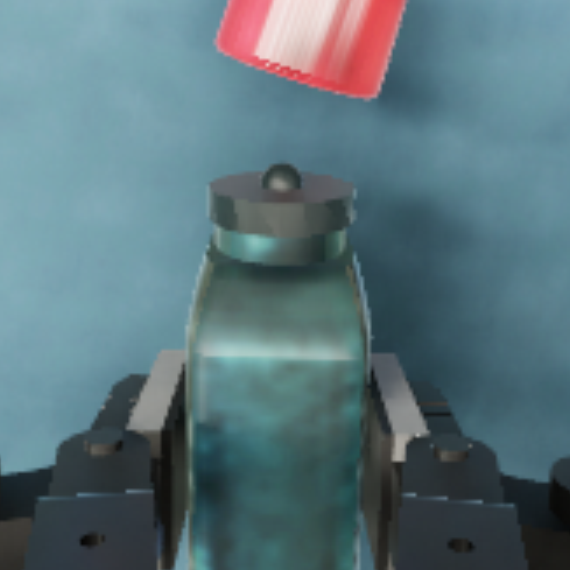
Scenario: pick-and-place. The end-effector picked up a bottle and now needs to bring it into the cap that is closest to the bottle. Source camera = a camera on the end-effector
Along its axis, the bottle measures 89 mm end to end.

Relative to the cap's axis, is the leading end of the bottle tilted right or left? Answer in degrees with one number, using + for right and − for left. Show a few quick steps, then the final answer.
Leading end at [282, 162]
50 mm back along its center line: [276, 443]
If it were straight, that would be at [196, 433]
The difference has a component of 79.0 px right
At about 5.74 px/mm, that's 79.0 / 5.74 = 13.8 mm
Its back end leans asin(13.8 / 50) = 16° that way, so its leading end points left
Final answer: -16

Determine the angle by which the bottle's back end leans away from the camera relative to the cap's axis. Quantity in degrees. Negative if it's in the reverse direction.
2
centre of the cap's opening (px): [295, 73]
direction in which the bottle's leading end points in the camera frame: [0.02, -0.96, -0.27]
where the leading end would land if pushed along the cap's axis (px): [307, 83]
